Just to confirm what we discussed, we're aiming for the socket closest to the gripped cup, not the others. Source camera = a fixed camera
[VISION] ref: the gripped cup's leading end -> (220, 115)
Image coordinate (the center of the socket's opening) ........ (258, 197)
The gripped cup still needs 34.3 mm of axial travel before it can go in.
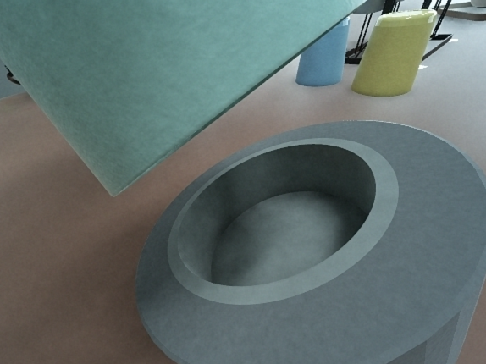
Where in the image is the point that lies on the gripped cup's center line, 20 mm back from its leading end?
(176, 48)

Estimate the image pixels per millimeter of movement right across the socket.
2.6

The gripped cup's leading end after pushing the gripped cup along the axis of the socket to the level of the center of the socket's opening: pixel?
(262, 201)

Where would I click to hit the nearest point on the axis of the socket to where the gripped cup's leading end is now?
(216, 114)

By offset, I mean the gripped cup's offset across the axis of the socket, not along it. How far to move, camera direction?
4 mm away from the camera.

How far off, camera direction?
4 mm too close to the camera.

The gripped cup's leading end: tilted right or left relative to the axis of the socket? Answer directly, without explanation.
right

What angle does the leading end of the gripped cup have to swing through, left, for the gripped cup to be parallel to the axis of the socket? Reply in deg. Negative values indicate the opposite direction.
8

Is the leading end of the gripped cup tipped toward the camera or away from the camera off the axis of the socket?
toward

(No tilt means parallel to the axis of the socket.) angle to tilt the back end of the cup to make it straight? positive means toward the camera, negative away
+11°
